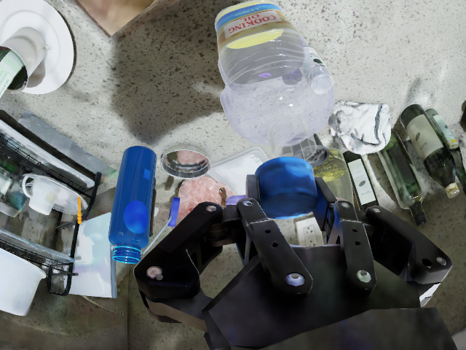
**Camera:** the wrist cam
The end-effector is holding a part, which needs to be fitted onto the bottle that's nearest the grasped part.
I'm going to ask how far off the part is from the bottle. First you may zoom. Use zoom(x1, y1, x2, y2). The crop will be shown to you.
zoom(220, 120, 380, 280)
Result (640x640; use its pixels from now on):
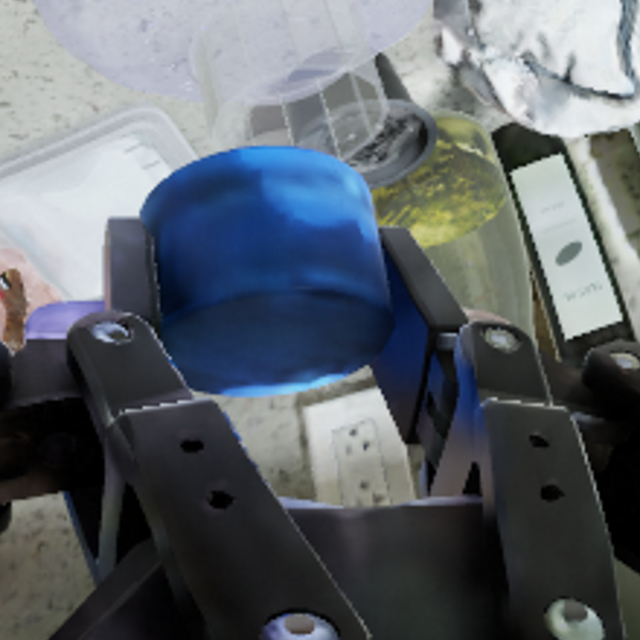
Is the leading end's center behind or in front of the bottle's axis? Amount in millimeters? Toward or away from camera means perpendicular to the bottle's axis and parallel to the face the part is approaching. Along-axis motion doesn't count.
8.3 mm in front
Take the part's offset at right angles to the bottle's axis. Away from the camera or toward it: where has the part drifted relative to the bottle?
Toward it
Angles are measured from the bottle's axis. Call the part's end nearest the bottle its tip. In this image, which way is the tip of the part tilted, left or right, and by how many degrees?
Right, 4.2 degrees
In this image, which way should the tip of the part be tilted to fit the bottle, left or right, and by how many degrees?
Left, 4.2 degrees
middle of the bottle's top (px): (300, 124)
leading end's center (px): (254, 212)
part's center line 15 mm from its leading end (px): (263, 288)
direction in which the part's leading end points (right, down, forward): [0.01, -0.85, 0.53]
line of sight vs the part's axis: 58.1°
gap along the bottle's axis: 22.1 mm
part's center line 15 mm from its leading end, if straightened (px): (269, 287)
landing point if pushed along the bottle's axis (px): (233, 114)
